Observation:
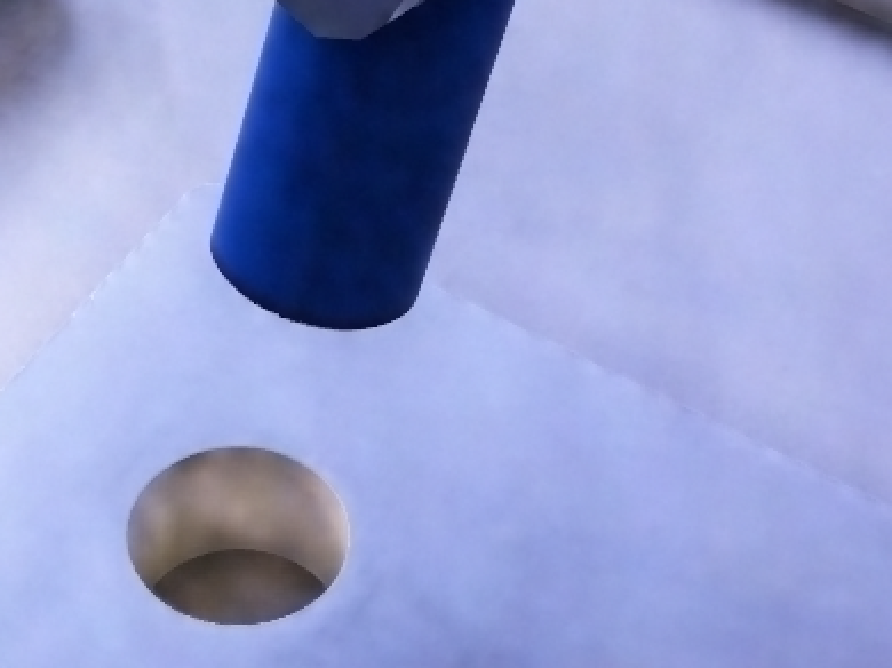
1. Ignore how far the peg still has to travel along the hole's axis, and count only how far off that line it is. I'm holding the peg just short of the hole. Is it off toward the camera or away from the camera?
It's off away from the camera.

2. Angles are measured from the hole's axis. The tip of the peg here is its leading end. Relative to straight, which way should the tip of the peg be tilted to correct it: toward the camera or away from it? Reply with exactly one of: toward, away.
away

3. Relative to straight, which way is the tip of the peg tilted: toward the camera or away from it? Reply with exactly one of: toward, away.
toward

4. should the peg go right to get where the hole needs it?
no

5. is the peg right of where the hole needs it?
yes

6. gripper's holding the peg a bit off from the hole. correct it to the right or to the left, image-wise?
to the left

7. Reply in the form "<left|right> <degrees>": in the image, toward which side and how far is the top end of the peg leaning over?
right 13.2

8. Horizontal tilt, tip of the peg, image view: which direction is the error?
Left

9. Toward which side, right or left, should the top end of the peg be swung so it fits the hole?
left
